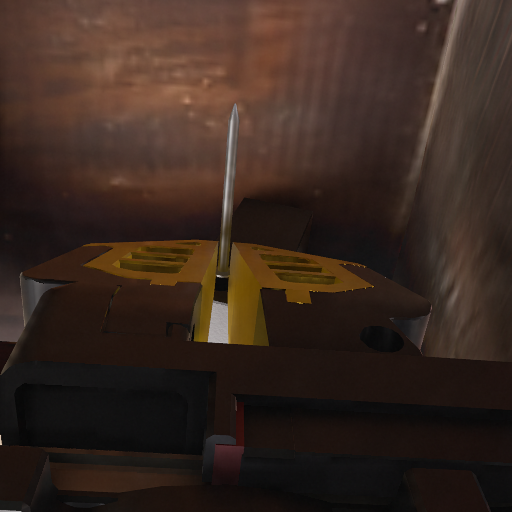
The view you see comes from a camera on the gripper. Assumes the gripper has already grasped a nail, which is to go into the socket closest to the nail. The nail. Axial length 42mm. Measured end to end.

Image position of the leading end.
[222, 272]

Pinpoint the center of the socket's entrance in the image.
[220, 284]

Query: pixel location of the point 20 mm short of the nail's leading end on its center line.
[228, 197]

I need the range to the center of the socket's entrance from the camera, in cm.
16.2 cm

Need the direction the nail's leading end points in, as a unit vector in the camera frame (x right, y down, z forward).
[-0.09, 0.89, 0.45]

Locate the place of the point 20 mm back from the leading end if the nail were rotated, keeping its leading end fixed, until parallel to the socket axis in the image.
[227, 201]

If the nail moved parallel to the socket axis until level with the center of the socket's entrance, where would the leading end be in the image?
[221, 297]

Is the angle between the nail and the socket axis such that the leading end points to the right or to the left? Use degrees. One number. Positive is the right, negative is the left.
0

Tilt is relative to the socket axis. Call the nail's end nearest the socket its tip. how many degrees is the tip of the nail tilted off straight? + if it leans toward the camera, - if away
+6°

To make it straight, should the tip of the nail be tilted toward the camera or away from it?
The tip should be tilted 6° away from the camera.

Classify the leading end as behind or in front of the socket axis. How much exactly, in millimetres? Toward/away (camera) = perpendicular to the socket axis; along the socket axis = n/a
6 mm in front

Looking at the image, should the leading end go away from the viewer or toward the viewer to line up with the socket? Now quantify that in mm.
6 mm away

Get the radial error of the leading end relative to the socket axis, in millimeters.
6
